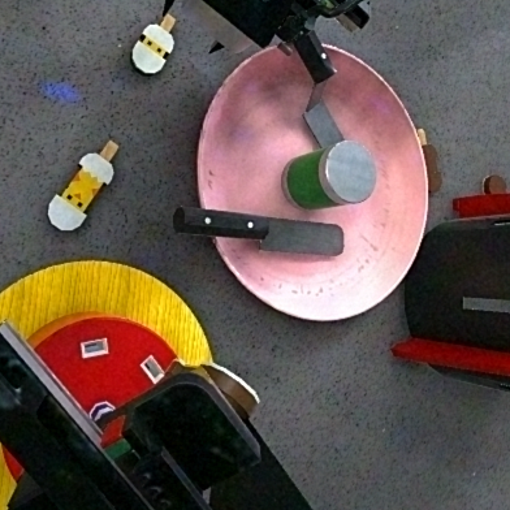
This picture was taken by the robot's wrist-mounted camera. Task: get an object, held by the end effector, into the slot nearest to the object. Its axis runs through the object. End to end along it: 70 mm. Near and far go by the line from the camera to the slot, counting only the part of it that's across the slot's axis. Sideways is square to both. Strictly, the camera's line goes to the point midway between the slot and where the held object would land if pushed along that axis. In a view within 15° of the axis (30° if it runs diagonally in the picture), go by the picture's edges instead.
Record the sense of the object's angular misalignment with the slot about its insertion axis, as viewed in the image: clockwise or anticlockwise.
anticlockwise

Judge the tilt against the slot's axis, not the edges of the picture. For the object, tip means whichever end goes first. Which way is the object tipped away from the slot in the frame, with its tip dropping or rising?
dropping

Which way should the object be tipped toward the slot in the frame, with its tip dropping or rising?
rising
